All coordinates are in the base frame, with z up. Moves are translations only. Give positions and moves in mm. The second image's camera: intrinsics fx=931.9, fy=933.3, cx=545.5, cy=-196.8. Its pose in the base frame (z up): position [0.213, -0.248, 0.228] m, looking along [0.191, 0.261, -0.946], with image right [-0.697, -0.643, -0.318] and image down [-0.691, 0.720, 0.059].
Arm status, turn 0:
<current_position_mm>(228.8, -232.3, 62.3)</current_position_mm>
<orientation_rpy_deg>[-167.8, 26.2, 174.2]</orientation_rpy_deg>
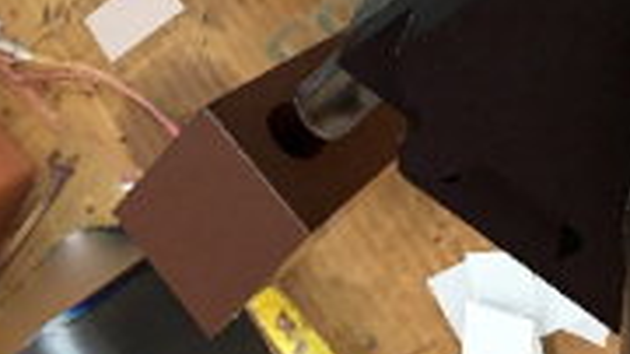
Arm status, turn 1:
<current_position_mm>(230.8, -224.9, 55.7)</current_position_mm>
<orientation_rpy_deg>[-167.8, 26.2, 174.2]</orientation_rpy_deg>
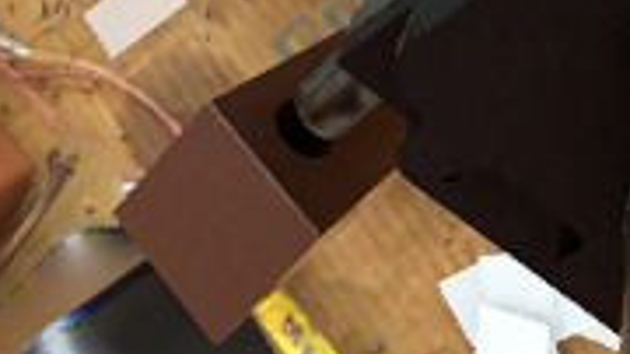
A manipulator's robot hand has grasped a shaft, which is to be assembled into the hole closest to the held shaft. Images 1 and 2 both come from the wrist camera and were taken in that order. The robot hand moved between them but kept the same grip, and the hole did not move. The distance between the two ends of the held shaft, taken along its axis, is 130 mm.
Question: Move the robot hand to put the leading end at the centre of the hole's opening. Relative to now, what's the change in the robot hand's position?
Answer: (-0.1, 3.7, 0.4)
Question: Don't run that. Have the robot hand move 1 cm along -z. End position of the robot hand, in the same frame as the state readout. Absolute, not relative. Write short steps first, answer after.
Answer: Now at (230.8, -224.9, 55.7)
Move by (0.0, 0.0, -10.0)
x: 230.8 + 0.0 = 230.8
y: -224.9 + 0.0 = -224.9
z: 55.7 - 10.0 = 45.7
Final answer: (230.8, -224.9, 45.7)
